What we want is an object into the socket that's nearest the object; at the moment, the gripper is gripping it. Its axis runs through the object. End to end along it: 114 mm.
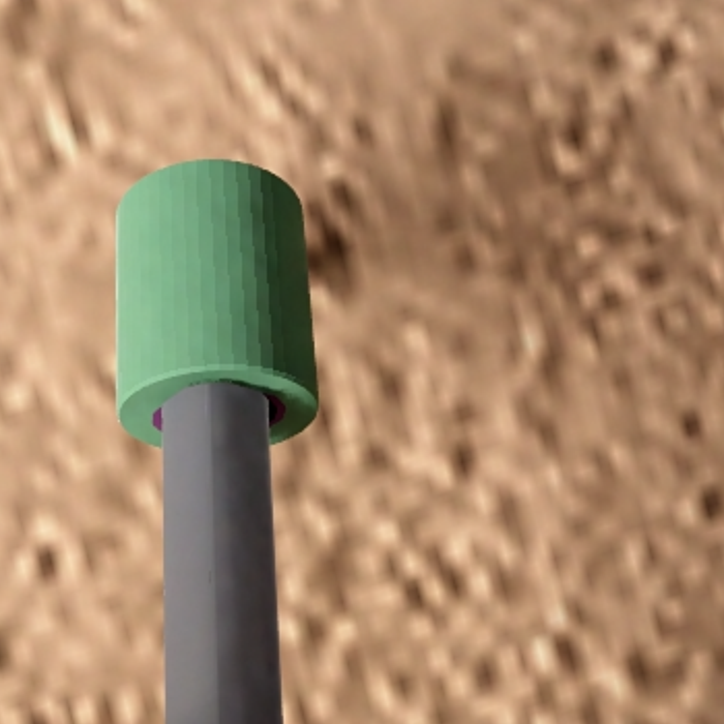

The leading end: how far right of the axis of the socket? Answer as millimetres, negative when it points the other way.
-0.4

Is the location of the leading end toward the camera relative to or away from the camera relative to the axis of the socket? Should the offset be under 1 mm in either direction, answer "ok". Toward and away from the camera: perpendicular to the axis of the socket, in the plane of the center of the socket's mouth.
toward

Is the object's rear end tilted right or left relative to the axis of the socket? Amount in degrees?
left, 1°

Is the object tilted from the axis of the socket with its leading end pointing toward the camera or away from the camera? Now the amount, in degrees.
toward, 1°
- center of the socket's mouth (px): (218, 416)
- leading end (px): (214, 406)
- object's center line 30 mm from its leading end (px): (221, 662)
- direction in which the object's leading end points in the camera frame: [-0.03, -0.95, 0.32]
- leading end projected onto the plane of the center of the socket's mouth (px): (214, 402)
